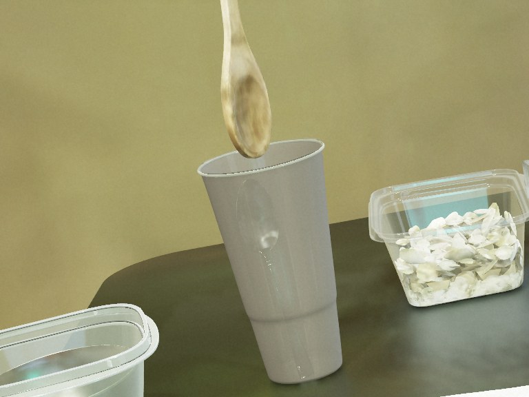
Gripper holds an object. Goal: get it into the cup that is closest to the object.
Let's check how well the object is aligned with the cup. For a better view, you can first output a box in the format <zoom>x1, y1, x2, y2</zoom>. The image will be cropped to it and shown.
<zoom>130, 0, 400, 270</zoom>
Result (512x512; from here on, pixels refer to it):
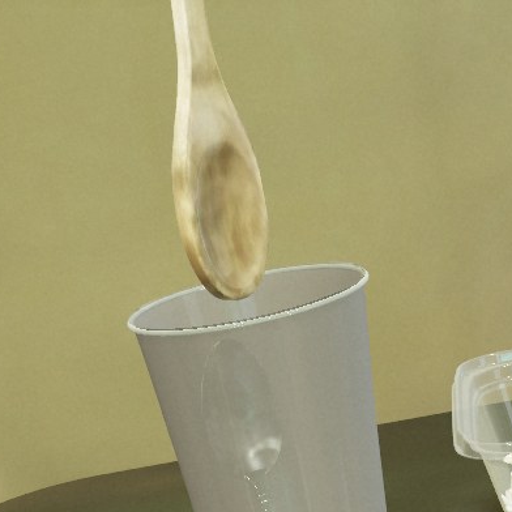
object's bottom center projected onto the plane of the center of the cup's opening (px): (238, 301)
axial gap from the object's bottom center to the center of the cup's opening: 1.1 mm

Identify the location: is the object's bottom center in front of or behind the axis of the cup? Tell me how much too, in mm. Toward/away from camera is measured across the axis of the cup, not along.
Hard to tell from this view: somewhere between 18.0 mm in front and 6.0 mm in front. A closer look or another angle would help.
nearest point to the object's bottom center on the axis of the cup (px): (246, 292)
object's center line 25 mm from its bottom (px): (228, 237)
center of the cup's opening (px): (246, 295)
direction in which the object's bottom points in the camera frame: [0.14, 0.97, 0.19]
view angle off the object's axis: 80°
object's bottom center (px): (238, 299)
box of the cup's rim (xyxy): [131, 263, 362, 328]

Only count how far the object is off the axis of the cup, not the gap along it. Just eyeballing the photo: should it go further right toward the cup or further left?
It should go further right.

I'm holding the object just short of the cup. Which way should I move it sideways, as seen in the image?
Right.
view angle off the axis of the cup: 79°

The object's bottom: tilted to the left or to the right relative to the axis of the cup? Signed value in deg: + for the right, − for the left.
-3

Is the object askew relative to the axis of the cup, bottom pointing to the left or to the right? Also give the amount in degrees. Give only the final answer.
3° left
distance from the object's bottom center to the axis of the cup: 10.6 mm
